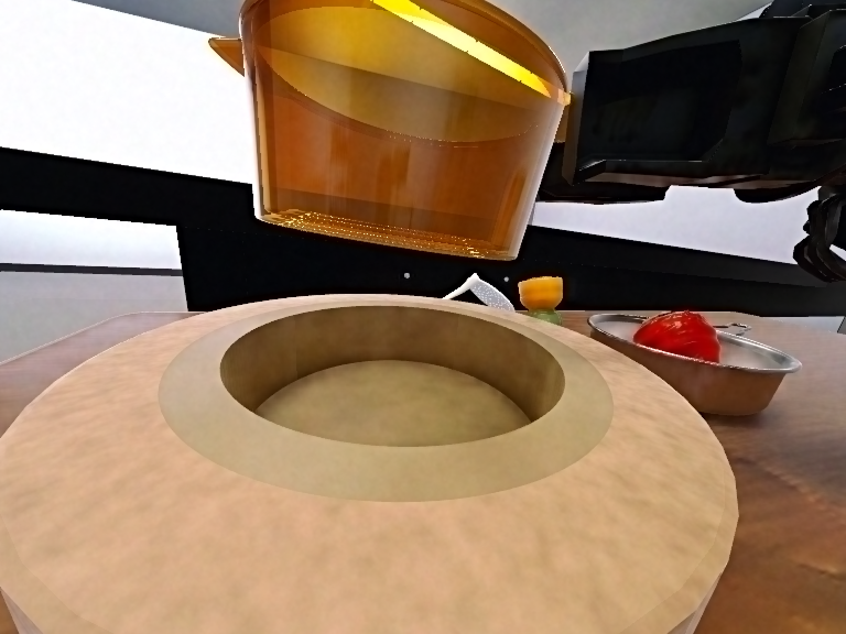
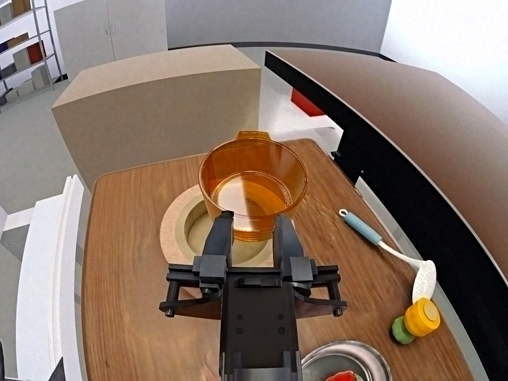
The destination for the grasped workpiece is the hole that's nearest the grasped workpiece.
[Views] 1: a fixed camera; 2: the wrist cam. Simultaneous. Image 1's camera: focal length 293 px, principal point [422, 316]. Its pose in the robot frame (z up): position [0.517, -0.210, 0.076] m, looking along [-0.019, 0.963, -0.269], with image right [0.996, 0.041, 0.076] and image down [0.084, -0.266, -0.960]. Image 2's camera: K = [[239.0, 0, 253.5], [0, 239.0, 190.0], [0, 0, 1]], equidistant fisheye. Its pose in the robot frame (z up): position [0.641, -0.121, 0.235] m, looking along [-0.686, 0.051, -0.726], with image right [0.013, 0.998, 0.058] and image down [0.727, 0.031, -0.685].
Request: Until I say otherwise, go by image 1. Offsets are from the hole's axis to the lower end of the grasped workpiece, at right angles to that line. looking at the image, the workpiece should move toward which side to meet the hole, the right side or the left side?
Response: the right side
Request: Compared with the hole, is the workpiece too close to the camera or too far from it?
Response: Too far
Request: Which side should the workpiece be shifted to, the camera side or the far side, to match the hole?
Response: The camera side, 22.7 mm.
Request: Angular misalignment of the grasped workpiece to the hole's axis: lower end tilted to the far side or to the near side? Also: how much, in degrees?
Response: Far side, 1°
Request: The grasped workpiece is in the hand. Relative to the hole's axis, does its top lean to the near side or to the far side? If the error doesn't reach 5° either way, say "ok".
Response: ok
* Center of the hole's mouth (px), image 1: [401, 342]
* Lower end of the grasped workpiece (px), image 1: [393, 238]
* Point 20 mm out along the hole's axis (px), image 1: [405, 269]
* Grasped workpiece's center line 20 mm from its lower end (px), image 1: [401, 171]
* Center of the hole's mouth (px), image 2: [227, 225]
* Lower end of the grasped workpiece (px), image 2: [251, 202]
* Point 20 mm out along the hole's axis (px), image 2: [226, 213]
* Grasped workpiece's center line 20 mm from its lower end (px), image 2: [252, 188]
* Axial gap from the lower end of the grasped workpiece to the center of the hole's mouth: 27.1 mm
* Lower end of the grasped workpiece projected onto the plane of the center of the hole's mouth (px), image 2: [250, 220]
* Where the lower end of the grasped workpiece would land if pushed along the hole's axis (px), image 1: [389, 318]
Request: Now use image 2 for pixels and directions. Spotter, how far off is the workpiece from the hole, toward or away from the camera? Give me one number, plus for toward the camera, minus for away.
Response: -6.3 mm
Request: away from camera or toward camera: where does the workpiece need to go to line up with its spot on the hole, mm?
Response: toward camera, 6.3 mm
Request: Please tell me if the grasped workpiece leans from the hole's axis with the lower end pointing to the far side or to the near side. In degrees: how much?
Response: Far side, 5°
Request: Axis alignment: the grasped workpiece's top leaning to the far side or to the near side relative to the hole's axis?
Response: Near side
